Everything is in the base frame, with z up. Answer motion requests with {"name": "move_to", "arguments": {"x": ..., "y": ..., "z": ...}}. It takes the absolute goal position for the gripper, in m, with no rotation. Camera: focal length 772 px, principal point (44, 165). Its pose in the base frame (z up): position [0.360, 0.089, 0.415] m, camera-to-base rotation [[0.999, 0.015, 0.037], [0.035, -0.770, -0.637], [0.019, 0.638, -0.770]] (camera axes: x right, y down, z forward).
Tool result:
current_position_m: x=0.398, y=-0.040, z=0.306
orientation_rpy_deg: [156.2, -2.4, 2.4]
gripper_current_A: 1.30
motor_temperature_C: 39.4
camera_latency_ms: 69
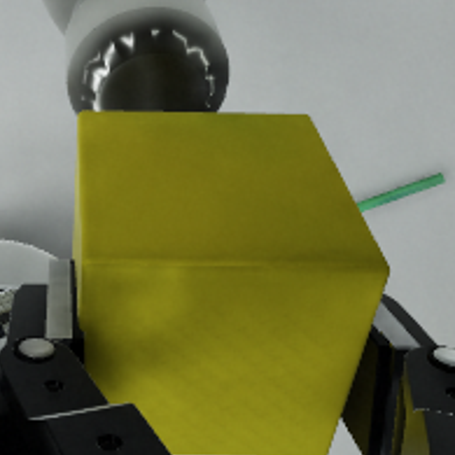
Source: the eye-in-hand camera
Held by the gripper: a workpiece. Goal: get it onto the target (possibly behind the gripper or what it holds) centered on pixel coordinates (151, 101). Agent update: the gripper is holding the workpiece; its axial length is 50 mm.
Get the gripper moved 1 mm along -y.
{"name": "move_to", "arguments": {"x": 0.398, "y": -0.041, "z": 0.306}}
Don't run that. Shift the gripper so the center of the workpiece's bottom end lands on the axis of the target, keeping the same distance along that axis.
{"name": "move_to", "arguments": {"x": 0.394, "y": -0.033, "z": 0.306}}
